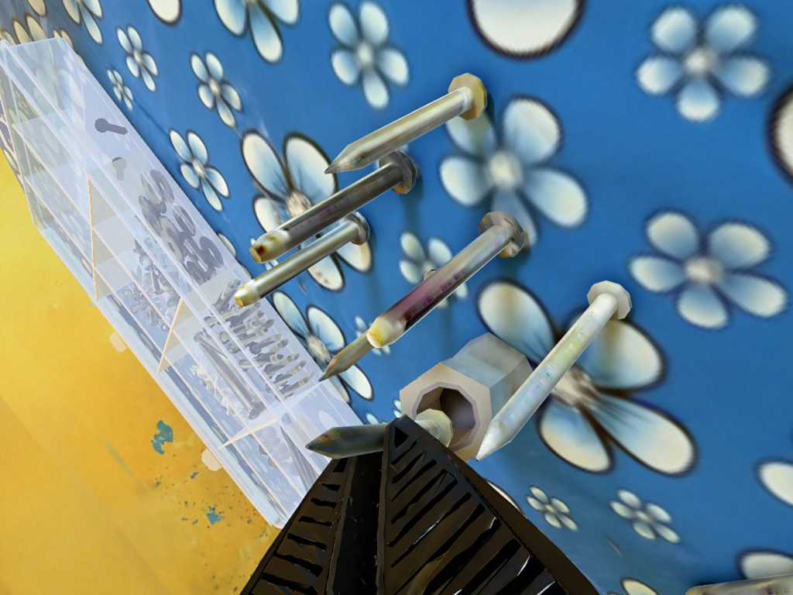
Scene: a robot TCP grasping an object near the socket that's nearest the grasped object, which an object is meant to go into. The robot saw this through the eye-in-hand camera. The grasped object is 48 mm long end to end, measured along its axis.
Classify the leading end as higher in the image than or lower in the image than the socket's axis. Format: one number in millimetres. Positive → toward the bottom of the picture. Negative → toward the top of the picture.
+2.7
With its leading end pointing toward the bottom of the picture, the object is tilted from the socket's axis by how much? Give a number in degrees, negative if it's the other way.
+9
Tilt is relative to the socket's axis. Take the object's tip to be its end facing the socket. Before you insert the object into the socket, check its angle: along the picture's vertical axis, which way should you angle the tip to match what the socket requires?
Up
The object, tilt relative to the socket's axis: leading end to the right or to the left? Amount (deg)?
right, 5°
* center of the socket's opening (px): (445, 416)
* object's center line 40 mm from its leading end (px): (339, 442)
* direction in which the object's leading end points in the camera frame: [0.43, 0.18, 0.88]
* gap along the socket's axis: 1.3 mm
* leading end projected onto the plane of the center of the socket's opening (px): (437, 428)
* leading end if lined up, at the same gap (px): (443, 418)
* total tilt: 10°
